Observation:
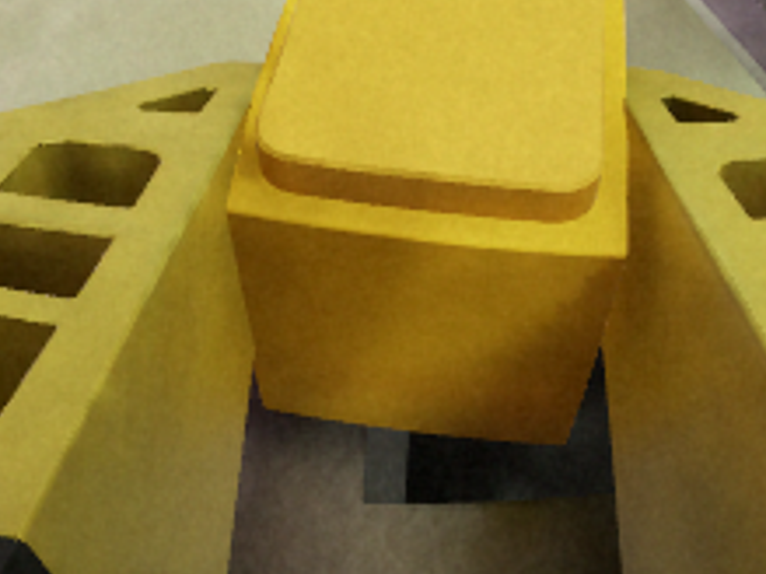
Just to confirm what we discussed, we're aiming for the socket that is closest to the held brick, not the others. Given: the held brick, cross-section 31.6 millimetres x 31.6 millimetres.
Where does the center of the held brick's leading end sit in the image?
(432, 308)

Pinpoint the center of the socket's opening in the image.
(517, 369)

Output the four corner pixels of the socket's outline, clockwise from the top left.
(380, 261), (649, 239), (681, 484), (361, 504)

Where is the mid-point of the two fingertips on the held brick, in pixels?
(437, 108)

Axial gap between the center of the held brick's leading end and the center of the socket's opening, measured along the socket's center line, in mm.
3.1 mm

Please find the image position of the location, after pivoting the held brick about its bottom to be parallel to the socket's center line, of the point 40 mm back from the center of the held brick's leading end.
(364, 69)

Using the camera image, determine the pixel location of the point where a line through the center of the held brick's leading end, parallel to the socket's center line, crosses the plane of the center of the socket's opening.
(436, 321)

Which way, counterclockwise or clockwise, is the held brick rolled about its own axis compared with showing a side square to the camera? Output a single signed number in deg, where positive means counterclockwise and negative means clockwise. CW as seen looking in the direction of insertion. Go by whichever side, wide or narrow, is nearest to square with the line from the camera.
-5

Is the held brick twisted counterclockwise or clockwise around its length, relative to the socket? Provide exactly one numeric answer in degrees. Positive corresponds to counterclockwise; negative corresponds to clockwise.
-6

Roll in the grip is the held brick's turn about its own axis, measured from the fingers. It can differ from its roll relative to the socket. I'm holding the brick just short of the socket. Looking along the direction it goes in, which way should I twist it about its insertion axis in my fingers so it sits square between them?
Counterclockwise

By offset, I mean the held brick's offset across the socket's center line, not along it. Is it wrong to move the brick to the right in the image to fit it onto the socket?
No

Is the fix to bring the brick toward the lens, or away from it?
Toward the lens, 8.7 mm.

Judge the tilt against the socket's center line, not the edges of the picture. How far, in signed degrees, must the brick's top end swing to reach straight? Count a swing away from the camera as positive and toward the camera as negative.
+3°

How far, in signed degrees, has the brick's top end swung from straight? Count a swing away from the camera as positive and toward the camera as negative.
-3°

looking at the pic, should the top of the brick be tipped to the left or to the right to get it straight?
left

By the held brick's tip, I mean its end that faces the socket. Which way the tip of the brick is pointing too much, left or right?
It points too much to the left.
